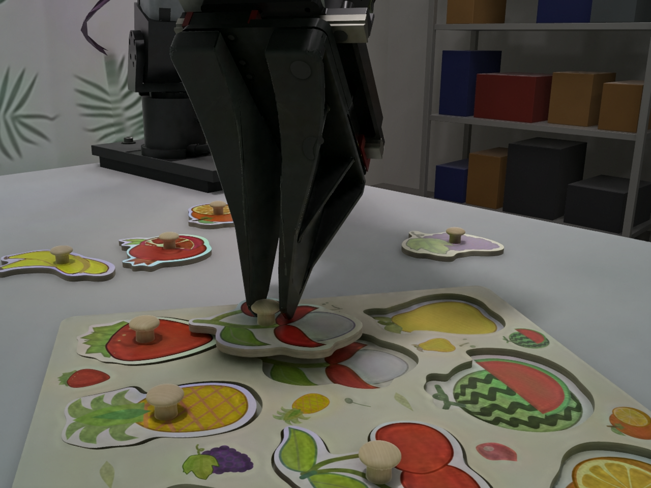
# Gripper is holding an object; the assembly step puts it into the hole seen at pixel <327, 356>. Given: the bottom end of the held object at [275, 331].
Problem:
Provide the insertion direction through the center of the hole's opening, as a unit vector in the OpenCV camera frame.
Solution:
[-0.01, 0.96, 0.29]
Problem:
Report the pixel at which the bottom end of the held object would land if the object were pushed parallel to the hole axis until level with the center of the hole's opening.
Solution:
[275, 340]
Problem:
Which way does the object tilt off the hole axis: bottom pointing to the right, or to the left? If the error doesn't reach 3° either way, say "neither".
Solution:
neither
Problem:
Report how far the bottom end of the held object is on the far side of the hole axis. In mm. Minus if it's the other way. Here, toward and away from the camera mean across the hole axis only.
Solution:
+16.7
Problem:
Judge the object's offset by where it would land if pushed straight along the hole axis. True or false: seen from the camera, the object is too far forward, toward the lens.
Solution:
False
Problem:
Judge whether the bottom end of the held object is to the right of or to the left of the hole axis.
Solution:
Left
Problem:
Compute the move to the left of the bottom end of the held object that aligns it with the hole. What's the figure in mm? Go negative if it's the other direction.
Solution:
-22.4
